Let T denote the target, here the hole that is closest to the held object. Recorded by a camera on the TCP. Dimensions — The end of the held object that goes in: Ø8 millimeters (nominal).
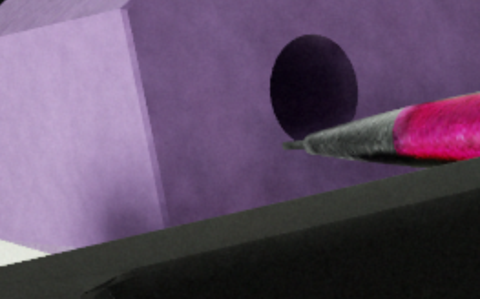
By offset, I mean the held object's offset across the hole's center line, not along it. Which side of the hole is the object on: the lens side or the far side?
the lens side
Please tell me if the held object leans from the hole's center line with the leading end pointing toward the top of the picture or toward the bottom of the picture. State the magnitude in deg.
down, 1 deg
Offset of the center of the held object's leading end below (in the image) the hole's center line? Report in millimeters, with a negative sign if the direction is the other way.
6.3
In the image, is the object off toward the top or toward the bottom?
Bottom
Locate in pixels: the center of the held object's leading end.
(285, 145)
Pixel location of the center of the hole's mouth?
(315, 90)
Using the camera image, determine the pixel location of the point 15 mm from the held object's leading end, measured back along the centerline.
(374, 139)
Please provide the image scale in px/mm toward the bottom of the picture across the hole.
8.4
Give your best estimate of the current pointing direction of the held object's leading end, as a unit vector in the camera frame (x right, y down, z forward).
[-0.60, 0.10, 0.79]
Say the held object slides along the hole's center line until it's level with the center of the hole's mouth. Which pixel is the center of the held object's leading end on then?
(280, 146)
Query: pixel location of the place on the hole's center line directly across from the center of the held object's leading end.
(319, 90)
